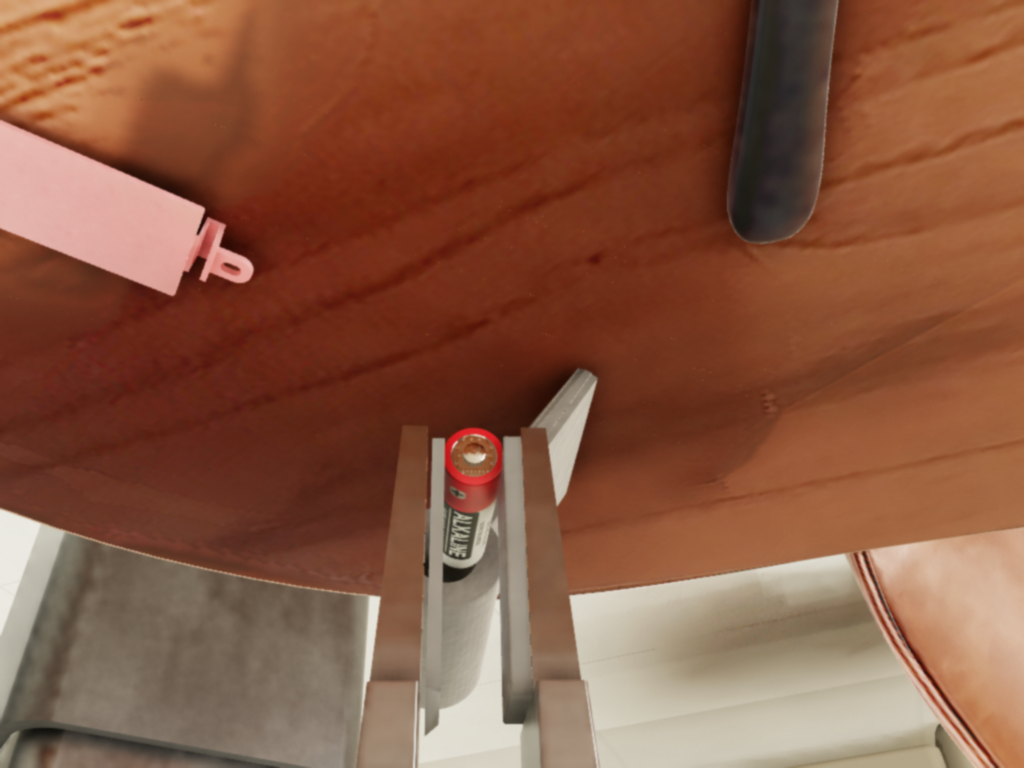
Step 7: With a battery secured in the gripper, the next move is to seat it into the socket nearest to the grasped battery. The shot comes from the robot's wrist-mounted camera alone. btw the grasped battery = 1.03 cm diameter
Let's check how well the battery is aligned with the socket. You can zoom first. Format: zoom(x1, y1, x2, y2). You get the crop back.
zoom(340, 400, 560, 620)
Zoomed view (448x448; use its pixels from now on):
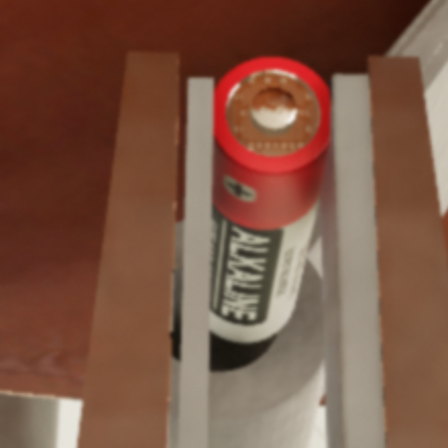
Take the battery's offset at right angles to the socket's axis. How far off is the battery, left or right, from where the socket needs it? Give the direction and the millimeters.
3 mm right
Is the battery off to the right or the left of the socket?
It's off to the right.
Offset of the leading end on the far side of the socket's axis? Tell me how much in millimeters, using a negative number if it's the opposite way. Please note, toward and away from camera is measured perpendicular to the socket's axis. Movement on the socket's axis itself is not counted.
0
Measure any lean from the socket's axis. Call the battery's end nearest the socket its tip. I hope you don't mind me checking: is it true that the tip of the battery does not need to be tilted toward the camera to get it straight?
No
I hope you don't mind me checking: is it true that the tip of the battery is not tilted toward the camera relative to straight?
Yes
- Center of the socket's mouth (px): (216, 314)
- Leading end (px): (244, 294)
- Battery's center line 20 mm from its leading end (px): (256, 220)
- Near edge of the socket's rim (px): (208, 371)
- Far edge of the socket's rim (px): (223, 260)
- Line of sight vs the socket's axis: 31°
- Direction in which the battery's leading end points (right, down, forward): [-0.10, 0.49, 0.87]
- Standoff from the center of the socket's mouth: 4 mm
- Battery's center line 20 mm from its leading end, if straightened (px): (260, 178)
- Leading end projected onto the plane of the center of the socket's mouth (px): (241, 316)
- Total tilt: 13°
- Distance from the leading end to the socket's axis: 3 mm
